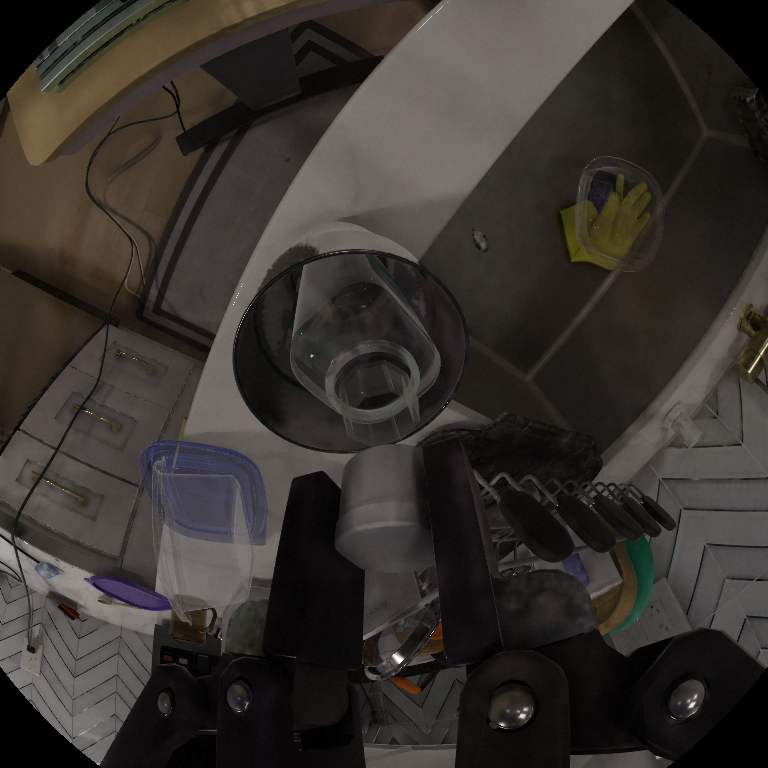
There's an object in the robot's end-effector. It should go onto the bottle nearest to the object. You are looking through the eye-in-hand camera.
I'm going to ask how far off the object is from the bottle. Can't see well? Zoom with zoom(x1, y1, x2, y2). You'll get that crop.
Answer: zoom(240, 310, 530, 600)
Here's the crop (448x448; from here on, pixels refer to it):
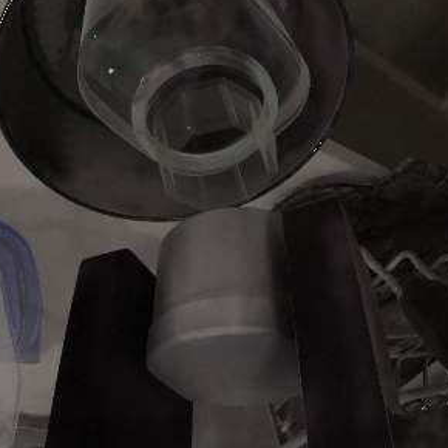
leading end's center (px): (237, 259)
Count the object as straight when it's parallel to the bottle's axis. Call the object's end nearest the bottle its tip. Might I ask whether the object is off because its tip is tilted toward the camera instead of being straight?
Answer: No
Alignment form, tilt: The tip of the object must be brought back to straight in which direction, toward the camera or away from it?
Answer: The tip must be brought back 3° toward the camera.
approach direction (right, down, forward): [-0.18, -0.59, 0.79]
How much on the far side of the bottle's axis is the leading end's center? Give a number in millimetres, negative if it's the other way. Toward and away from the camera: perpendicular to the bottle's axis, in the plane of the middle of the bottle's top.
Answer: 10.1
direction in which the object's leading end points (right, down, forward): [0.00, -0.59, 0.81]
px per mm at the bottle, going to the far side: 5.0
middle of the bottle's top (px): (220, 168)
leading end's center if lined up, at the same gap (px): (232, 214)
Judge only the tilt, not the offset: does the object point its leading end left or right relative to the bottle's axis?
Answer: right
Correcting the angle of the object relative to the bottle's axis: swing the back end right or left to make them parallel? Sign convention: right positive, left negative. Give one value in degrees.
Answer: 10
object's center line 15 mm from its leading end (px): (239, 349)
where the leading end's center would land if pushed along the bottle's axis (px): (225, 214)
